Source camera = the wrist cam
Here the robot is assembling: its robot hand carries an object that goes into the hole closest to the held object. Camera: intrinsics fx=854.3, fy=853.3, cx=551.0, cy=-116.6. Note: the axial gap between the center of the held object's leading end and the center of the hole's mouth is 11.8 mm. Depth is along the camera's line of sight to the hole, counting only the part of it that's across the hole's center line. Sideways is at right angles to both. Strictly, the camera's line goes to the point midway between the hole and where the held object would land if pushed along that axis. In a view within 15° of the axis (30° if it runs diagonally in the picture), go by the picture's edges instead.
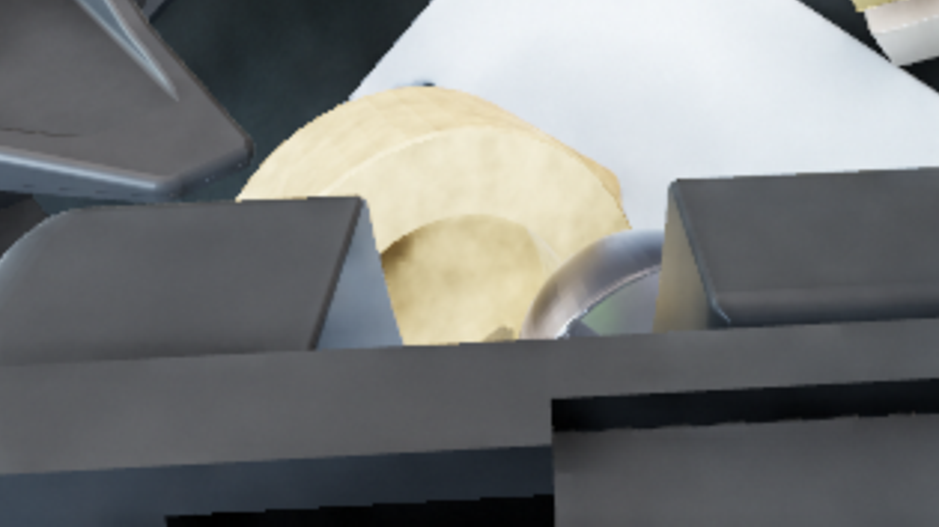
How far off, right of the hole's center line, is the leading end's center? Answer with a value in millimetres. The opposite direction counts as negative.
28

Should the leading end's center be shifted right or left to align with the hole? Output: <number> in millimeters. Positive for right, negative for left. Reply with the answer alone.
-28

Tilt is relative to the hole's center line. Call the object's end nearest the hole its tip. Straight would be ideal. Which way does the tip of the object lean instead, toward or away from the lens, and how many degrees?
Toward the lens, 8°

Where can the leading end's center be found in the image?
(604, 285)

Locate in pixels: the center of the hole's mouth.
(456, 351)

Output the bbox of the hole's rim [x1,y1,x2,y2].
[317, 214, 576, 491]

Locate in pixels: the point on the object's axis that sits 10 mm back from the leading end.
(625, 323)

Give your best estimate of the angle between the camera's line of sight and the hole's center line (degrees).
35

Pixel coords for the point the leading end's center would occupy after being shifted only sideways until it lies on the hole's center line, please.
(478, 384)

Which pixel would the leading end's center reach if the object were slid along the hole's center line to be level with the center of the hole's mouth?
(576, 260)
